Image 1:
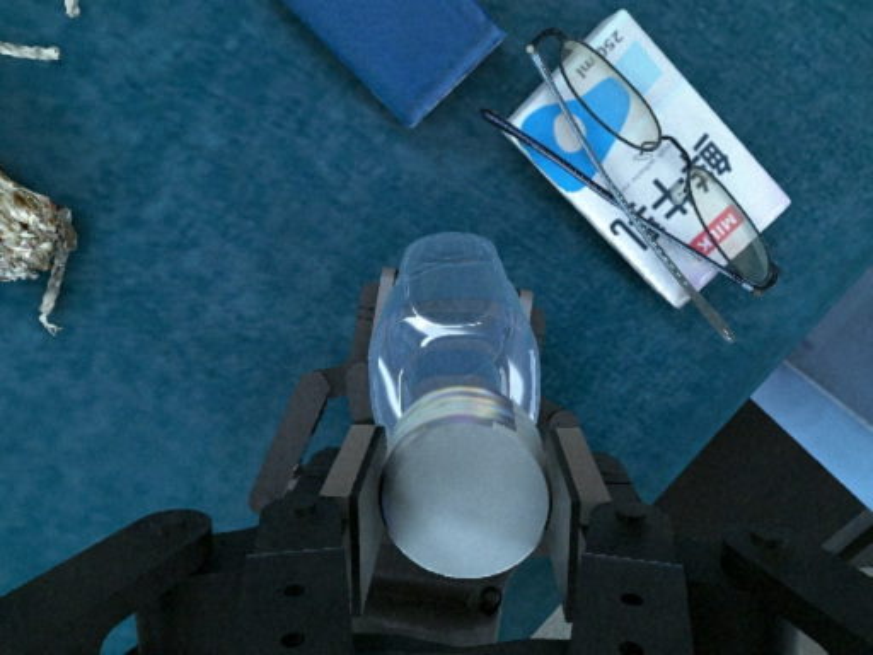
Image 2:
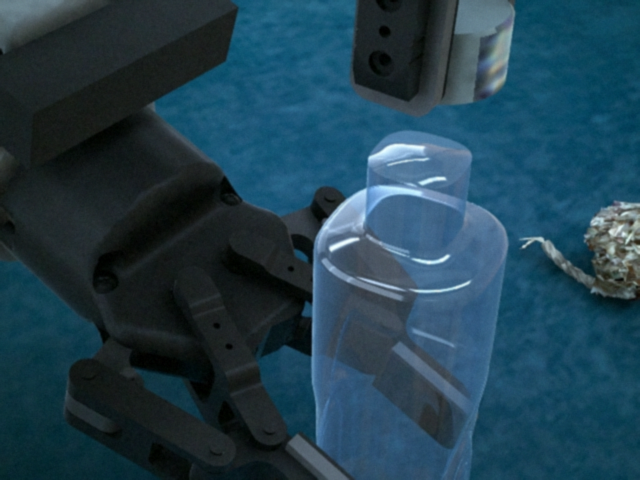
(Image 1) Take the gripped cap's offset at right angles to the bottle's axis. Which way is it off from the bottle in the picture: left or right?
Right
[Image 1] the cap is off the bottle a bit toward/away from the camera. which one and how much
toward, 4 mm
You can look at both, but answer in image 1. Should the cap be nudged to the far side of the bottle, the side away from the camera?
Yes
